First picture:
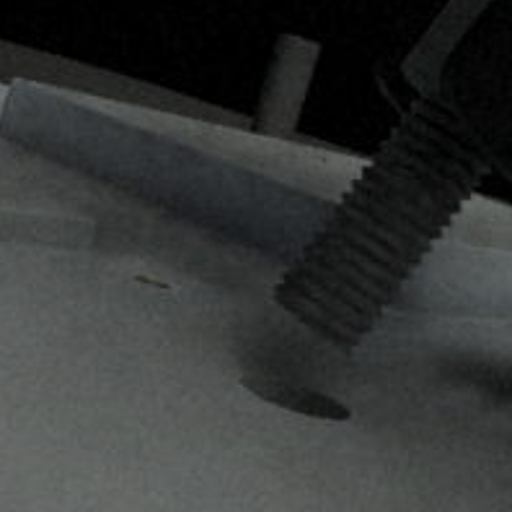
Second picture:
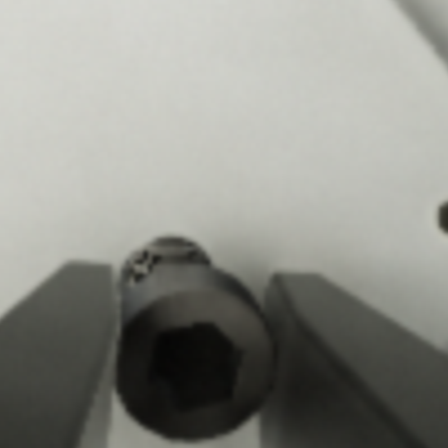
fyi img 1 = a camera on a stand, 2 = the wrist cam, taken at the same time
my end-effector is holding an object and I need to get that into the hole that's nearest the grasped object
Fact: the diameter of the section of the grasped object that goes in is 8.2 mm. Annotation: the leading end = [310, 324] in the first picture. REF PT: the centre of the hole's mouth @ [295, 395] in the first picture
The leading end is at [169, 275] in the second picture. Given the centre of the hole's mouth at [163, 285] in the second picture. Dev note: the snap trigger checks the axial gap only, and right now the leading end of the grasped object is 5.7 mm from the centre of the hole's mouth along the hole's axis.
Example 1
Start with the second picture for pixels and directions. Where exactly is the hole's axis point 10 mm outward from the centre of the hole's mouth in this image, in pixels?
[171, 275]
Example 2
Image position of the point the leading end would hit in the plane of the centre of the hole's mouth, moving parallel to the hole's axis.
[165, 280]
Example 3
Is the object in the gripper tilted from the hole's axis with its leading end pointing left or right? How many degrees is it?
Right, 0.8 deg
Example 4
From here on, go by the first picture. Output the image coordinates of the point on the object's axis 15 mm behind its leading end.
[426, 169]
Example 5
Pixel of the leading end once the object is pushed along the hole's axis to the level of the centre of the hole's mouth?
[288, 393]
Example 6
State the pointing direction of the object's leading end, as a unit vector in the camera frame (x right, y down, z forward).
[-0.60, 0.80, -0.01]
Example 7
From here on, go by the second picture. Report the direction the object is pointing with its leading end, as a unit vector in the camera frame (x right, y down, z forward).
[0.05, -0.12, 0.99]
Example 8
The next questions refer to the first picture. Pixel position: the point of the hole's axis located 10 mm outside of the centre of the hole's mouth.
[333, 274]
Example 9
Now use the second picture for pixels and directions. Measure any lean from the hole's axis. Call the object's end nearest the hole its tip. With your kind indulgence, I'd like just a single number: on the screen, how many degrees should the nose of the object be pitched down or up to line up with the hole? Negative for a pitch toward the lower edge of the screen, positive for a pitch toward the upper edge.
-20.6°
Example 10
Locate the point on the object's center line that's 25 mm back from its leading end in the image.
[191, 355]
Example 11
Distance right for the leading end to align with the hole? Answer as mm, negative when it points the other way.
-0.2
